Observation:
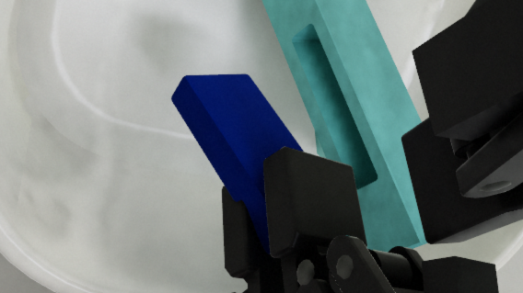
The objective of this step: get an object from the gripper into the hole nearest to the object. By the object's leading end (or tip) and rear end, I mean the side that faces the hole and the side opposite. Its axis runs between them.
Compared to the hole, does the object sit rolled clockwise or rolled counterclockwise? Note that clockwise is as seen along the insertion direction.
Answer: counterclockwise
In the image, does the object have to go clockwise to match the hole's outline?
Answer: Yes.
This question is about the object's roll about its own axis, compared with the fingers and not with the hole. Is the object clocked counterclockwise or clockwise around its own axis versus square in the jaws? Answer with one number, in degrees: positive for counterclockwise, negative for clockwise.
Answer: 16
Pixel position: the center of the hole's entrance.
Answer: (332, 105)
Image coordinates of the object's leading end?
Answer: (288, 149)
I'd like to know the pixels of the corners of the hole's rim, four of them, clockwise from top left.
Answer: (290, 38), (312, 21), (379, 179), (353, 191)
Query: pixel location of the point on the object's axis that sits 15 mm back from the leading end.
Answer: (239, 157)
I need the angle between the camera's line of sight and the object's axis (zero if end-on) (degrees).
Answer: 44°
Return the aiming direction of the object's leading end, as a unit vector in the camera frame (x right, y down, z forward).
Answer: [0.69, -0.06, 0.72]
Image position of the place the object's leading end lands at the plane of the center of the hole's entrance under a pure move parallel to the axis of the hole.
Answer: (338, 141)
